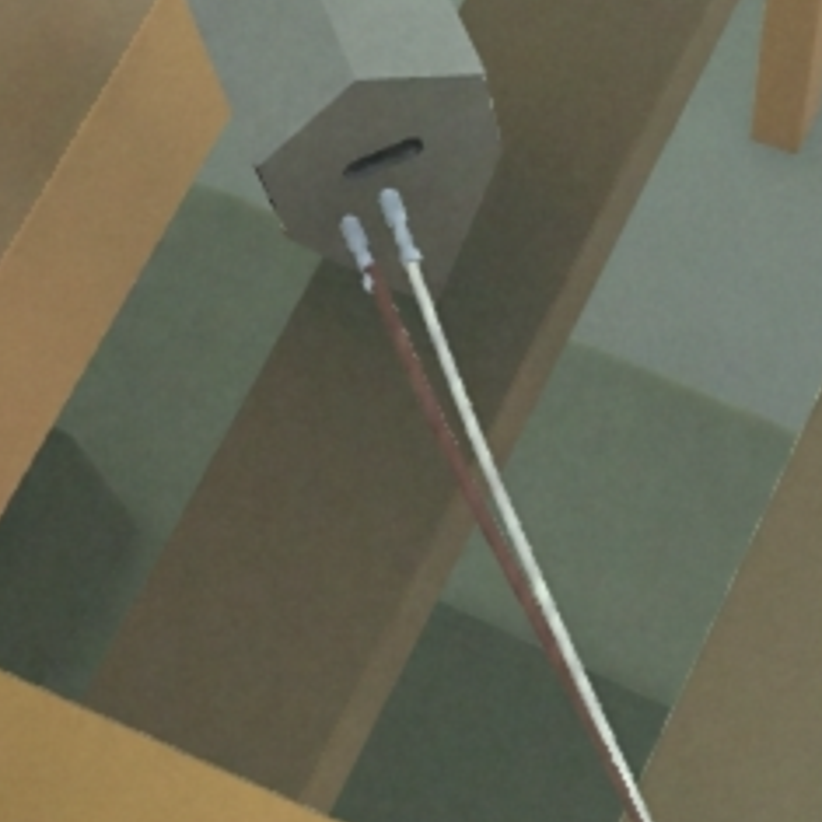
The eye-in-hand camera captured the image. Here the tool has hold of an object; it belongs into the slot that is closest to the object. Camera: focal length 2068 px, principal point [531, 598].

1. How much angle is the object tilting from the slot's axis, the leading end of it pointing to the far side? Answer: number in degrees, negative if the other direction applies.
-4
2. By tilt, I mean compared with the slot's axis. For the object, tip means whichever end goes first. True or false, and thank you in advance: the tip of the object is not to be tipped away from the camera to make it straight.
False
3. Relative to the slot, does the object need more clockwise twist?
Yes.
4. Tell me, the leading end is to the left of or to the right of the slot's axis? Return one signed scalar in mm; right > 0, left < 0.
-3
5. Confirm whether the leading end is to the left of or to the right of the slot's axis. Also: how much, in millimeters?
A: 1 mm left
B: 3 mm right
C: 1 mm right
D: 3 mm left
D
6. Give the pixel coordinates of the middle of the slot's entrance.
[383, 159]
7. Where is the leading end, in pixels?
[366, 203]
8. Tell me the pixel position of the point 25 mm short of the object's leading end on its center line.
[469, 448]
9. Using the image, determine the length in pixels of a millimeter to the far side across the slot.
6.5
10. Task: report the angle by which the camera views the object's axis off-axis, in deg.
61 deg
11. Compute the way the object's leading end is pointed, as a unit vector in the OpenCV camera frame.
[-0.37, -0.88, 0.29]
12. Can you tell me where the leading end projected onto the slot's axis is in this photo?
[397, 190]
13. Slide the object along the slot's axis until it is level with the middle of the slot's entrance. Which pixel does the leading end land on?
[352, 172]
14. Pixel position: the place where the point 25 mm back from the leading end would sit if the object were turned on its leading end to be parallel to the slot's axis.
[467, 438]
